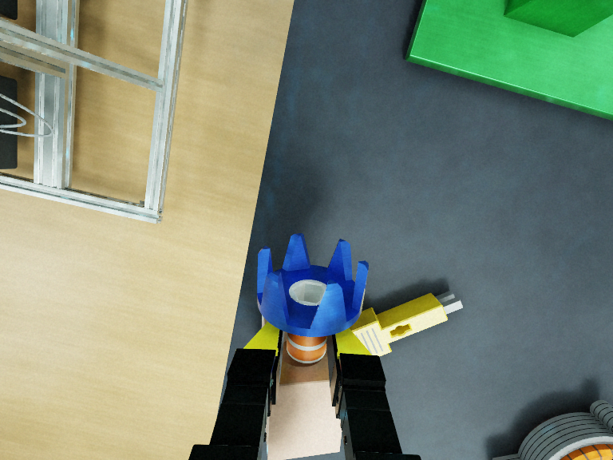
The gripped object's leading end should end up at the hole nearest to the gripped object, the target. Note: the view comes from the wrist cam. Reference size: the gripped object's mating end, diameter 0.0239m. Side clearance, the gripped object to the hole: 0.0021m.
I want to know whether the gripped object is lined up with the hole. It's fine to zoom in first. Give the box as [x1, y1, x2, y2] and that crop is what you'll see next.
[230, 250, 440, 460]
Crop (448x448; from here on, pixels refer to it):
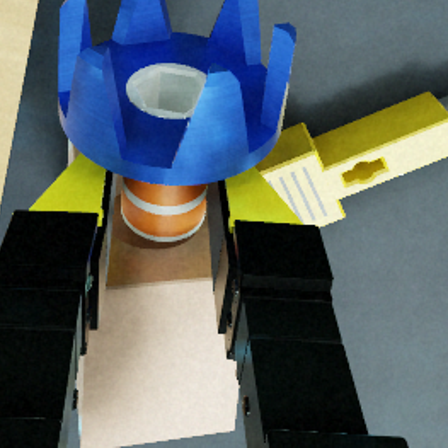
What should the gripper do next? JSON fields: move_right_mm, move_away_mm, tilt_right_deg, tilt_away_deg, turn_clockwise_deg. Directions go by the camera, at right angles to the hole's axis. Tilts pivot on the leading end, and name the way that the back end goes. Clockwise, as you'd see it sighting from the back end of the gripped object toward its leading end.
{"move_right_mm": -2.9, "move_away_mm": 2.1, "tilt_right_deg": 0, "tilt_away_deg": 10, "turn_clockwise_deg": 0}
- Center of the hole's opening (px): (152, 216)
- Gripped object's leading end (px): (163, 208)
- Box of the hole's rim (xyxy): [103, 187, 200, 249]
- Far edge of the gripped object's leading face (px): (164, 178)
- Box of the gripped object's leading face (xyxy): [121, 177, 204, 242]
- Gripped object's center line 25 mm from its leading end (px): (168, 138)
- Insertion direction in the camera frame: [-0.06, 0.97, 0.24]
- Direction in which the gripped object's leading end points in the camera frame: [-0.05, 0.91, 0.41]
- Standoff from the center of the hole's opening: 4.3 mm
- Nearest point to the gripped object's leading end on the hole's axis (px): (153, 203)
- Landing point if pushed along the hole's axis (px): (162, 221)
